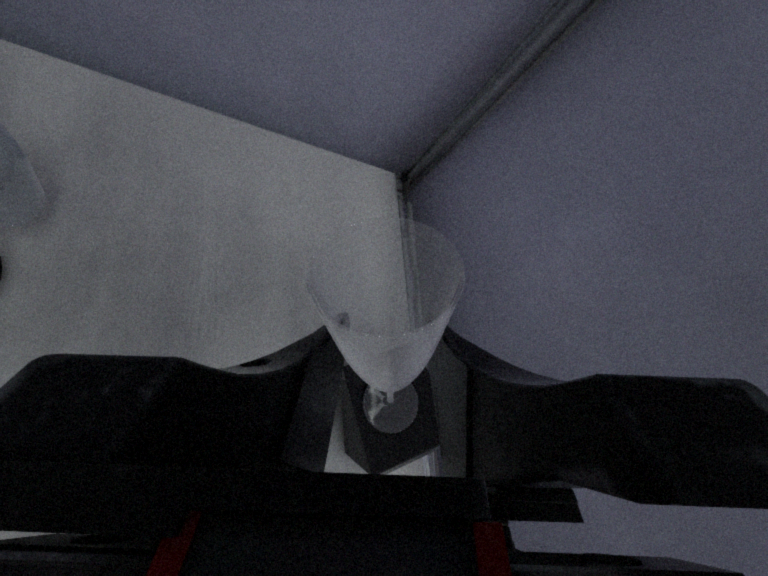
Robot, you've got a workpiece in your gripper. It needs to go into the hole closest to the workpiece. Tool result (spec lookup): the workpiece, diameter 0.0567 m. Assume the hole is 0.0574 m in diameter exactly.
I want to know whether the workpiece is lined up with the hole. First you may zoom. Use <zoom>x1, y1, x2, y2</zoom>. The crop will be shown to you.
<zoom>250, 250, 530, 530</zoom>
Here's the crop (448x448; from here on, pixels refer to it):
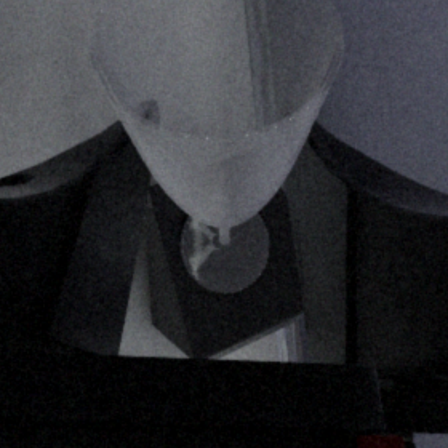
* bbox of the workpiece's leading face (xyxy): [180, 197, 269, 292]
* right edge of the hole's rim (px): (266, 227)
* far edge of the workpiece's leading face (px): (223, 197)
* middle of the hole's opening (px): (222, 229)
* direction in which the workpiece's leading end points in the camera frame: [0.03, 0.60, 0.80]
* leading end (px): (224, 241)
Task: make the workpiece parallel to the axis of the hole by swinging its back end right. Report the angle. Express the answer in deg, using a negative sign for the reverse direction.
0.4
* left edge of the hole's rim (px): (179, 230)
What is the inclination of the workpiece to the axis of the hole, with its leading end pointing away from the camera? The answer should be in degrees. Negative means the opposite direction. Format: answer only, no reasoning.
3.3
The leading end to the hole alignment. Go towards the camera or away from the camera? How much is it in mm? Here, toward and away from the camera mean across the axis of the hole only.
away, 9.0 mm
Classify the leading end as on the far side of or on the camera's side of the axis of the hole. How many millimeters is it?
camera's side, 9.0 mm
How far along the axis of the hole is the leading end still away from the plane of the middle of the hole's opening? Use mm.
Hard to tell at this size: roughly 0 to 15 mm. A closer look would help.
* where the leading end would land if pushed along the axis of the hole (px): (224, 243)
